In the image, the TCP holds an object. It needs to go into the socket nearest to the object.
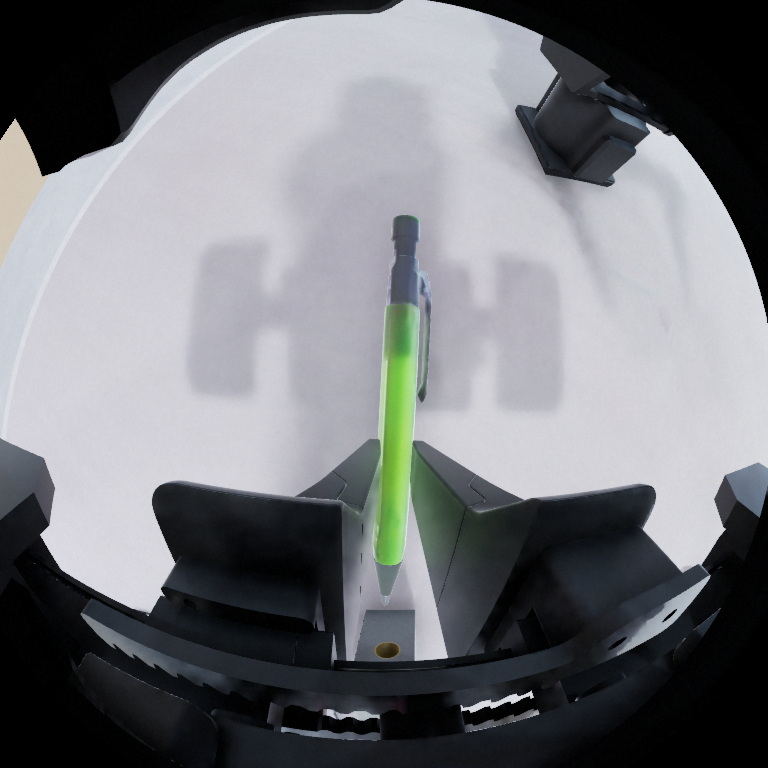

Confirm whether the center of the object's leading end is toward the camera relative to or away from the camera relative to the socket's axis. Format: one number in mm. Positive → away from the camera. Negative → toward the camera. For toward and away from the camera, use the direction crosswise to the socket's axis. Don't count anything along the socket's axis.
2.4
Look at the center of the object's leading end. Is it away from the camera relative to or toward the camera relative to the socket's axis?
Away
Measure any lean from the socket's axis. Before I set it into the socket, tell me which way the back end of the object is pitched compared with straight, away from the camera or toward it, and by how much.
Toward the camera by 2.2°
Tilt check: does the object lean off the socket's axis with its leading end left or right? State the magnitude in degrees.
Left, 6.4°
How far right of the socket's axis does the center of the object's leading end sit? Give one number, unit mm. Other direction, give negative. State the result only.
0.6
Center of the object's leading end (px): (384, 606)
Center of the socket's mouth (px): (387, 650)
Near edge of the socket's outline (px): (388, 658)
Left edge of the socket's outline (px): (375, 650)
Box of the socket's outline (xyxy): [375, 642, 399, 658]
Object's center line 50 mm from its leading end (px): (391, 503)
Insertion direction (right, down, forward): [0.06, 1.00, -0.03]
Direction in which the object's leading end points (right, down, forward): [-0.05, 1.00, 0.01]
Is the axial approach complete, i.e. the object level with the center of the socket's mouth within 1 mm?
No
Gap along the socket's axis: 26.6 mm
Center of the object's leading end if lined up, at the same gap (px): (383, 610)
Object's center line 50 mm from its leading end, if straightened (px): (376, 501)
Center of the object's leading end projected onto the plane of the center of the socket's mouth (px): (388, 646)
